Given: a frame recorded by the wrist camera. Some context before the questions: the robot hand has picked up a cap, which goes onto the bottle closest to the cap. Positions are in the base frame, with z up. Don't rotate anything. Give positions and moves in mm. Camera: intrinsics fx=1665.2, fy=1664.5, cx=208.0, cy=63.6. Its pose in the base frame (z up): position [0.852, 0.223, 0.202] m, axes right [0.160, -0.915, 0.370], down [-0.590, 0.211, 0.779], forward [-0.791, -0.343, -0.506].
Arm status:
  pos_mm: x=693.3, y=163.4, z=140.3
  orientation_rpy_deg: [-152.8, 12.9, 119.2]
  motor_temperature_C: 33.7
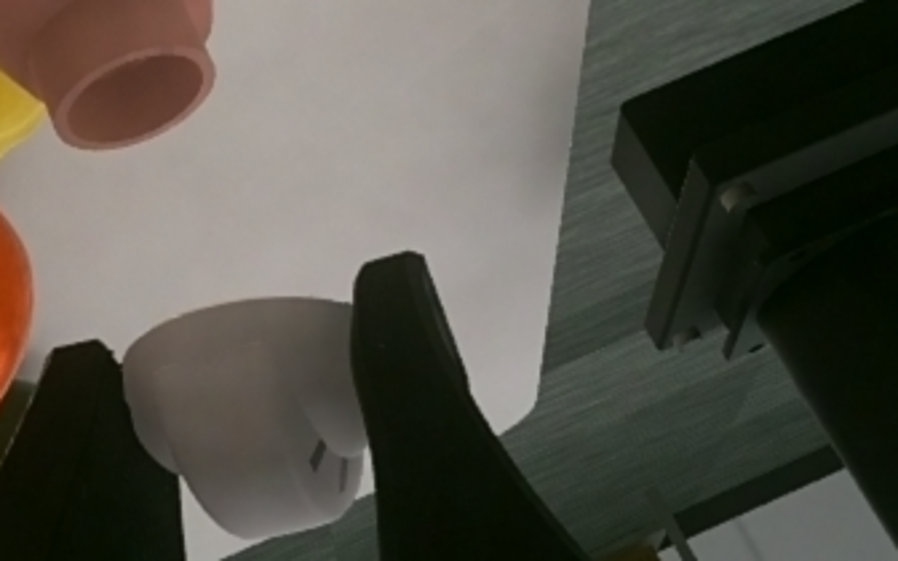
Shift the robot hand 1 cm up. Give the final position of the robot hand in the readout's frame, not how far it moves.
x=693.3, y=163.4, z=150.3
